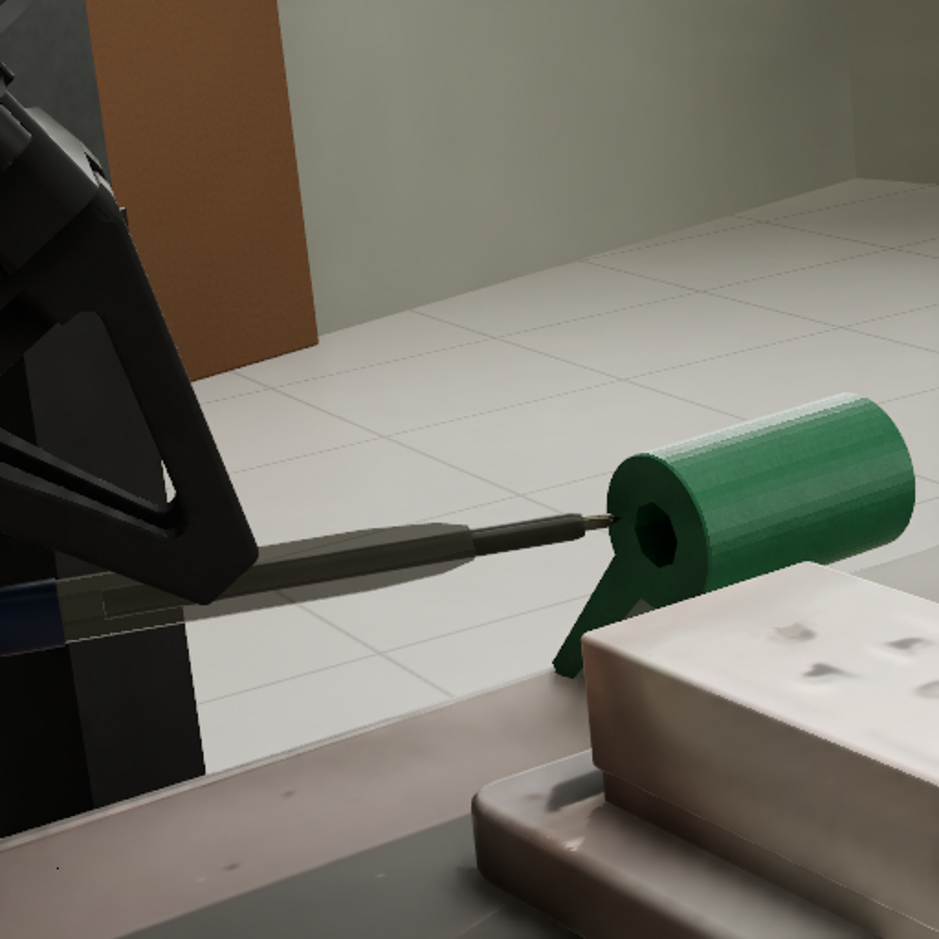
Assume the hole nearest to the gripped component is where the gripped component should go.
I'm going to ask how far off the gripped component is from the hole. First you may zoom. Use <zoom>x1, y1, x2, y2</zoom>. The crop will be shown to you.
<zoom>460, 350, 740, 630</zoom>
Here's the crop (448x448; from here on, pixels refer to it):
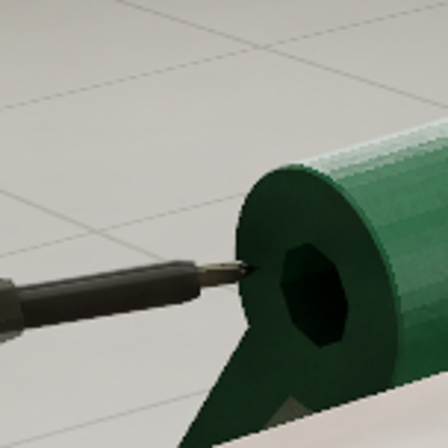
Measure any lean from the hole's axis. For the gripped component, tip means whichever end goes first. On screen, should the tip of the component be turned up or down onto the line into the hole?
up
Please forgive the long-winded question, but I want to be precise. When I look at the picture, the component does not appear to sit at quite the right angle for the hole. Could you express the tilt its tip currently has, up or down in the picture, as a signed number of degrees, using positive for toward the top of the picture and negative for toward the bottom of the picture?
-7.9°
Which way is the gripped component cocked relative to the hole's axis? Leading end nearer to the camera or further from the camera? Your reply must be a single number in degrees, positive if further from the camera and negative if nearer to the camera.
-21.0
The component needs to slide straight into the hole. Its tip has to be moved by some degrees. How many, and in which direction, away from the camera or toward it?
21.0 degrees, away from the camera.
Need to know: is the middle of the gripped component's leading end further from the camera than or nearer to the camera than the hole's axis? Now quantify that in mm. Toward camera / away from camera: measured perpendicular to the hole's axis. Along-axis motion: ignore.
Further, 8.5 mm
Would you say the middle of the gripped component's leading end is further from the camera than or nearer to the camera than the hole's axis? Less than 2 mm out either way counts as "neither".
Further
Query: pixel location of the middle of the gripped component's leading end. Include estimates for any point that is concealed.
(260,267)
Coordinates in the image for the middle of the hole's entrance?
(314,295)
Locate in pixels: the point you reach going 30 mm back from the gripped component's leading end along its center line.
(15,307)
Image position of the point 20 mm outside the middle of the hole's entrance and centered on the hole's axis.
(177,338)
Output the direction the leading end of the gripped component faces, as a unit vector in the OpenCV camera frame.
[0.97, -0.16, 0.17]
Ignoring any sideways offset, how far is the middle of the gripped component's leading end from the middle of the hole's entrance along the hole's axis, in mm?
0.4 mm
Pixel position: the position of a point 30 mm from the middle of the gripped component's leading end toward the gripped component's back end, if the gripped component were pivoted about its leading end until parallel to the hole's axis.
(54,331)
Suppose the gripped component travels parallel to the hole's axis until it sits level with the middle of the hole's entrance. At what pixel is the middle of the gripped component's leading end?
(262,266)
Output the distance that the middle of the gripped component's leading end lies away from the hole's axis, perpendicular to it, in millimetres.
9.9 mm
